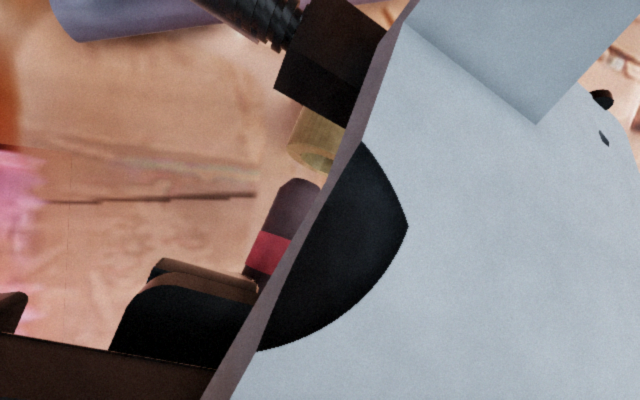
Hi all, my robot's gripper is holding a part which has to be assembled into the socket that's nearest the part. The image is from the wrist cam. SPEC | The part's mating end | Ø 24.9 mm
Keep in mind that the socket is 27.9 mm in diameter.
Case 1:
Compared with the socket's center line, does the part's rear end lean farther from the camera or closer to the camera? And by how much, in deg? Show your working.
If it were straight, the part would be seen about 80° from end-on
It's seen about 75° from end-on
Its rear end leans 80 - 75 = 5° closer to the camera, so its leading end points farther from the camera
=> 5° closer
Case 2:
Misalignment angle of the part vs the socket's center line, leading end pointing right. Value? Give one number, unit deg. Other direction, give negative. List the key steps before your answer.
Leading end at [306, 184]
30 mm back along its center line: [285, 239]
If it were straight, that would be at [283, 238]
The difference has a component of 2.3 px right
At about 2.01 px/mm, that's 2.3 / 2.01 = 1.1 mm
Its rear end leans asin(1.1 / 30) = 2° that way, so its leading end points left
=> -2
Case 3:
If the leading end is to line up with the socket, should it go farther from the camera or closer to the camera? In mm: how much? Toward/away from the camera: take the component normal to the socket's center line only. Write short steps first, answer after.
Leading end at [306, 184], socket at [325, 165]
Gap along the axis ≈ 12.7 mm
Pushed straight in, it lands at [315, 162]
Its miss has a component of 1.0 px farther from the camera
Scale that way ≈ 0.52 px/mm
Offset = 1.0 / 0.52 = 1.9 mm
=> 1.9 mm closer
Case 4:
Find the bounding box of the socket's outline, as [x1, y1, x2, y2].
[300, 152, 350, 177]
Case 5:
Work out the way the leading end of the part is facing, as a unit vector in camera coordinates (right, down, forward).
[0.32, -0.92, 0.23]
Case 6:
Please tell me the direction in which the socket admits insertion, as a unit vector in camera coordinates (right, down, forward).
[0.37, -0.92, 0.14]
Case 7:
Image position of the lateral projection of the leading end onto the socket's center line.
[316, 187]
